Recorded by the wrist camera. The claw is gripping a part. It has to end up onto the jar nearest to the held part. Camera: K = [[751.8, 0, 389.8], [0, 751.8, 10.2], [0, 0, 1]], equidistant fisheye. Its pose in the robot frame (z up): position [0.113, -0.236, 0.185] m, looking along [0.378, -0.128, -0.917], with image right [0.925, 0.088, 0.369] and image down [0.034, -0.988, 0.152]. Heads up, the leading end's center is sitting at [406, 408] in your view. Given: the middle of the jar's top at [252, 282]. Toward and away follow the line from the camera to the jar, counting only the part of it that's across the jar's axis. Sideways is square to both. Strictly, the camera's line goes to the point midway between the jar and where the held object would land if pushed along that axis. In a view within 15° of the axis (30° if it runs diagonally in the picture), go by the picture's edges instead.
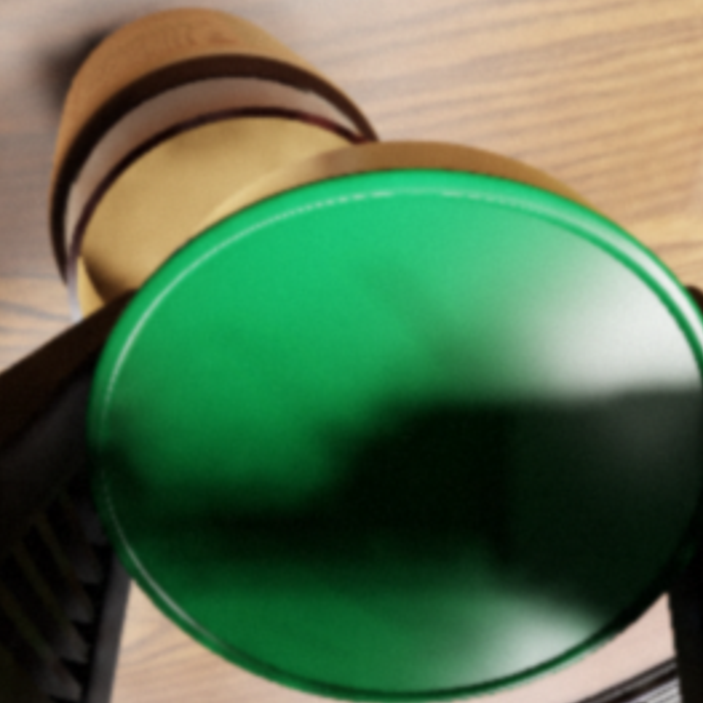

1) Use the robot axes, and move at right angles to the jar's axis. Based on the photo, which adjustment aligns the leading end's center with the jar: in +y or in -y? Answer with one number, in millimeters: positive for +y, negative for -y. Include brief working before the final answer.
Move right ≈ -10.2 mm, along [0.89, 0.45, 0.00]
Move away from the camera ≈ -3.8 mm, along [0.45, -0.89, 0.00]
y: -10.2 × 0.45 + -3.8 × -0.89 = -1.2 mm
Final answer: -1.2

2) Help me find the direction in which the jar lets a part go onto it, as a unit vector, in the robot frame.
[0.00, 0.00, -1.00]

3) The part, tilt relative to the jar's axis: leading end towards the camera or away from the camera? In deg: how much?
Away, 21 degrees

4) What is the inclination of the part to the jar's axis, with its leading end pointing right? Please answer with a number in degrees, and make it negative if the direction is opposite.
14

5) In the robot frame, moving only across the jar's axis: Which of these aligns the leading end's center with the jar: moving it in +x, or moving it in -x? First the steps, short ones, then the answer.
Move right ≈ -10.2 mm, along [0.89, 0.45, 0.00]
Move away from the camera ≈ -3.8 mm, along [0.45, -0.89, 0.00]
x: -10.2 × 0.89 + -3.8 × 0.45 = -10.8 mm
Final answer: -x

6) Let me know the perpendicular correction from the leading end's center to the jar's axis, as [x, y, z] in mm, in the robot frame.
[-10.8, -1.1, 0.0]

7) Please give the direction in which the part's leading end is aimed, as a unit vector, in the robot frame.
[0.37, -0.20, -0.91]
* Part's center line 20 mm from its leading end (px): [412, 493]
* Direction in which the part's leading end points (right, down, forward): [-0.01, 0.07, 1.00]
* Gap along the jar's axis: 37.6 mm
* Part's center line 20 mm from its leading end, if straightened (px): [482, 515]
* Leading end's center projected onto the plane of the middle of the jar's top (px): [317, 272]
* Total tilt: 25 degrees
